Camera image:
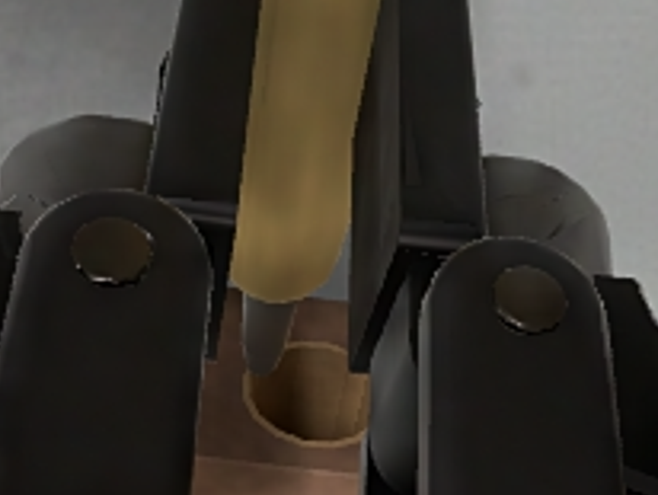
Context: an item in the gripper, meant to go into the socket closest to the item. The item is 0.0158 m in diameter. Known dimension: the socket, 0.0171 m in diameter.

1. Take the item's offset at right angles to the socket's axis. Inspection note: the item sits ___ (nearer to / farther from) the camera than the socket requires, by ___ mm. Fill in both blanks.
Farther from, 1.8 mm
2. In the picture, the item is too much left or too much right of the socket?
Too much left
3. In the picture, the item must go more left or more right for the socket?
More right
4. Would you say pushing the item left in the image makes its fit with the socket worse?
Yes
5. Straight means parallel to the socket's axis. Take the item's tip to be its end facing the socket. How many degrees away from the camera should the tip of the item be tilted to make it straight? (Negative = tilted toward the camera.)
-5°
